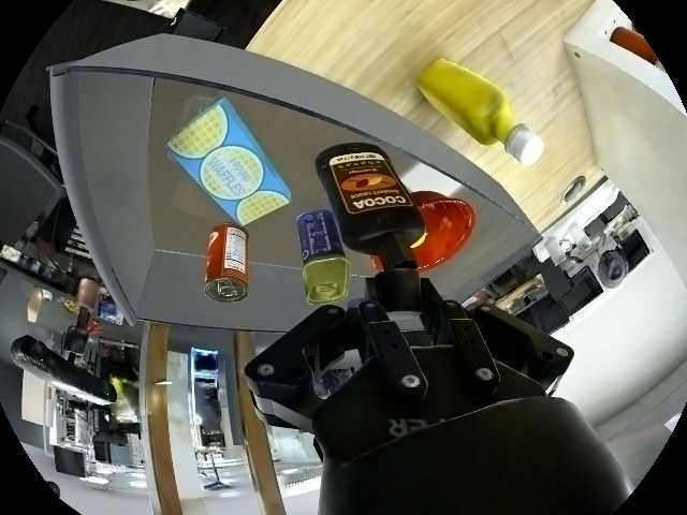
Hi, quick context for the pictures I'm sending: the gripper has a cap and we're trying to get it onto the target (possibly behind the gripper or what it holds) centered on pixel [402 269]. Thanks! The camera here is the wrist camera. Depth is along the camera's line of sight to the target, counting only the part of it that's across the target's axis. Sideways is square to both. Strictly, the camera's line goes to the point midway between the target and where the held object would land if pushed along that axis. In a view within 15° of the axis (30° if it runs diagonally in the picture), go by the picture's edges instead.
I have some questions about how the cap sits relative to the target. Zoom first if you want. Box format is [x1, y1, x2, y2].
[320, 240, 430, 350]
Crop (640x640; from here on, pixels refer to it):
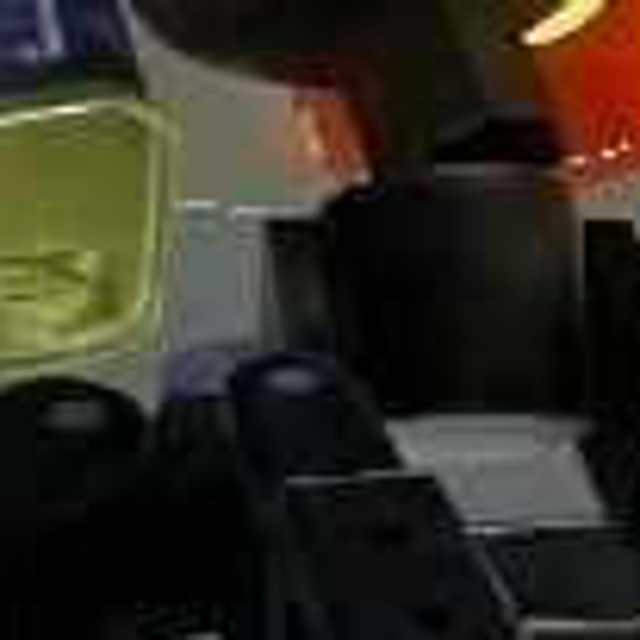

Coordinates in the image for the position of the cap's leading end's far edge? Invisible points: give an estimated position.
[470, 250]

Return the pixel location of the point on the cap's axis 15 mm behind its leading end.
[453, 339]

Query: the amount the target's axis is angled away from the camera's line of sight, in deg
62

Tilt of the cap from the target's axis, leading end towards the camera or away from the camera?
towards

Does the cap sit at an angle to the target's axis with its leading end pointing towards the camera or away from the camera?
towards

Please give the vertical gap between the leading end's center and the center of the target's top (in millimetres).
6.1

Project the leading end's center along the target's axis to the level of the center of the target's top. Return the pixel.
[430, 166]

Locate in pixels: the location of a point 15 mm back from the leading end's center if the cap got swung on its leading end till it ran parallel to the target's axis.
[492, 324]

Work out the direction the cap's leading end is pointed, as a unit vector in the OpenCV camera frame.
[0.03, -0.91, 0.41]

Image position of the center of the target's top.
[480, 173]

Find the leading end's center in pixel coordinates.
[447, 210]

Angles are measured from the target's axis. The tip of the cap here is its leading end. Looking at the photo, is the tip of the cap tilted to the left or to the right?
To the right.

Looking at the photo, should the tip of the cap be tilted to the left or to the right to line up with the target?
To the left.

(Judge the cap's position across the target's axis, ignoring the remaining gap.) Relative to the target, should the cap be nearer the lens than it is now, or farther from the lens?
Farther
